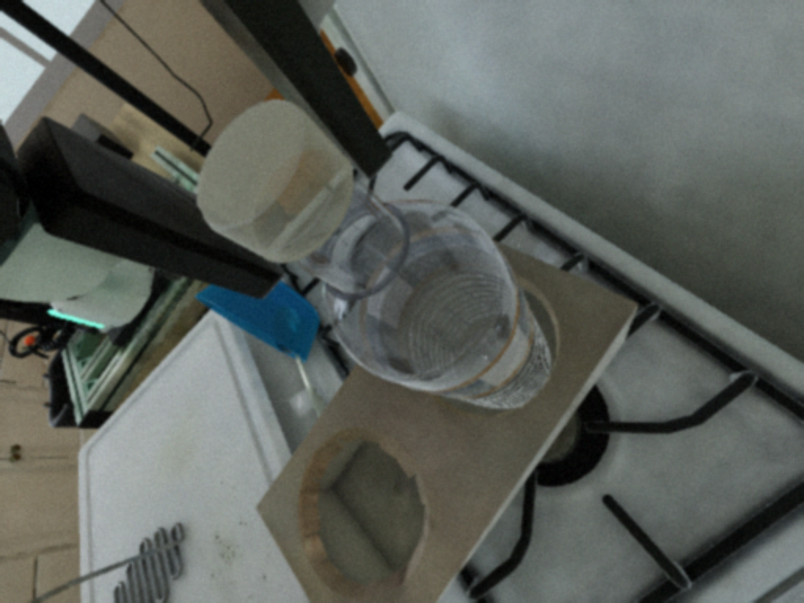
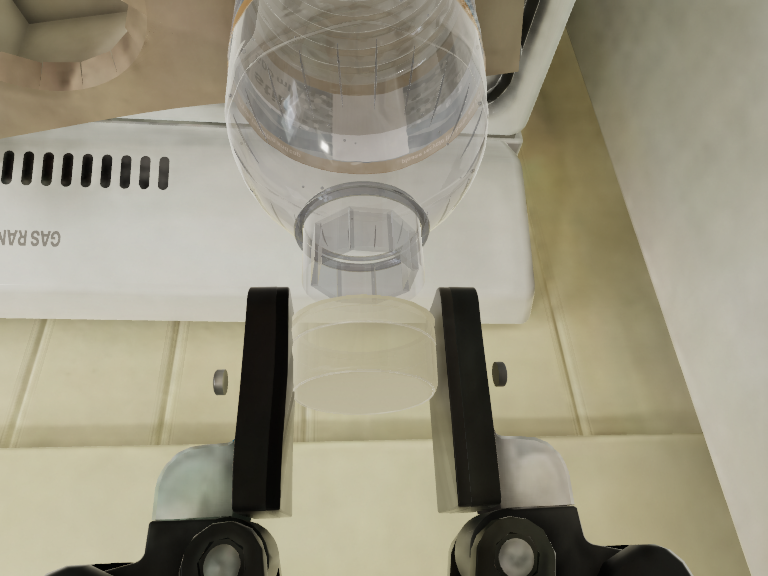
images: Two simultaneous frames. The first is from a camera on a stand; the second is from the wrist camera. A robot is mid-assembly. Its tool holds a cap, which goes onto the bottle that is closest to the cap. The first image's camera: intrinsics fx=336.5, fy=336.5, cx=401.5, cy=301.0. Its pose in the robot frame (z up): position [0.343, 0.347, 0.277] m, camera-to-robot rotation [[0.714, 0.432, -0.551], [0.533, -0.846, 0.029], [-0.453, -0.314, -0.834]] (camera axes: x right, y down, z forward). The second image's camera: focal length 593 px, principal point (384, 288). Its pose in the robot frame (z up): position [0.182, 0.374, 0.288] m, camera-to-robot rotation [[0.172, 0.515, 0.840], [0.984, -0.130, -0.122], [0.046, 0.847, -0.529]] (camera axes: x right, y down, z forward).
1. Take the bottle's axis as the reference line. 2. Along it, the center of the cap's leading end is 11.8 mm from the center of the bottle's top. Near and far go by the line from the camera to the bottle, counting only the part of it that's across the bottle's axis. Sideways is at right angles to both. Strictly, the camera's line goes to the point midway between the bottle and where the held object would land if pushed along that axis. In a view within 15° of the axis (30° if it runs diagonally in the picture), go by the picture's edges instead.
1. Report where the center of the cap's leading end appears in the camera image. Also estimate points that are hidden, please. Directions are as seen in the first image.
(297, 201)

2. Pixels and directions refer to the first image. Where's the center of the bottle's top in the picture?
(335, 228)

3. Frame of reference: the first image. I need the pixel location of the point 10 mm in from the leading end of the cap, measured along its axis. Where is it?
(260, 172)

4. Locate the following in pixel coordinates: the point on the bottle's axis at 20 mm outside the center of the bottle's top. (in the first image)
(269, 175)

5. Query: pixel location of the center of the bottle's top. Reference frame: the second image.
(363, 277)

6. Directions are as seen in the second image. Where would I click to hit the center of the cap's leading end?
(362, 327)

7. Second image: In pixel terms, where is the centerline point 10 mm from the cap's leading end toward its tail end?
(363, 377)

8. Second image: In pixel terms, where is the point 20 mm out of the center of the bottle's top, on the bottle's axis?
(366, 368)

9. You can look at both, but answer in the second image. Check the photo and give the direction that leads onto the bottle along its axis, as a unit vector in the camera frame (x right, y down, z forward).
[-0.05, -0.85, 0.53]

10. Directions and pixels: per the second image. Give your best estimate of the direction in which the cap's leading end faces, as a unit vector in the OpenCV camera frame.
[-0.03, -0.88, 0.47]

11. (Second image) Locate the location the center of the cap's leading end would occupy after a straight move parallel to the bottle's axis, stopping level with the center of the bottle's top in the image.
(361, 275)

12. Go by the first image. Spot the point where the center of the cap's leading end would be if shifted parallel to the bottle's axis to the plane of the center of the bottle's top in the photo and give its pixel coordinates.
(332, 228)

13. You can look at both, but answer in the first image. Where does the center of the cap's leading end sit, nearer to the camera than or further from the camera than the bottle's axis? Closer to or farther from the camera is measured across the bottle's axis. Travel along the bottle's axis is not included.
further

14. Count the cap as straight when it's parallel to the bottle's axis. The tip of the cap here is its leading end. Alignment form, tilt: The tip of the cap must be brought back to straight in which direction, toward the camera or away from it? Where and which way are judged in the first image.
The tip must be brought back 4.1° toward the camera.

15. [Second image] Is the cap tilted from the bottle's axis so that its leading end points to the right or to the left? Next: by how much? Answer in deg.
right, 0.6 degrees

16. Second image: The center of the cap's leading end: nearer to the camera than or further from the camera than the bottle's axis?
nearer

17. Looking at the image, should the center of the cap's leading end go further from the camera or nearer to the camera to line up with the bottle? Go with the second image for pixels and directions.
further
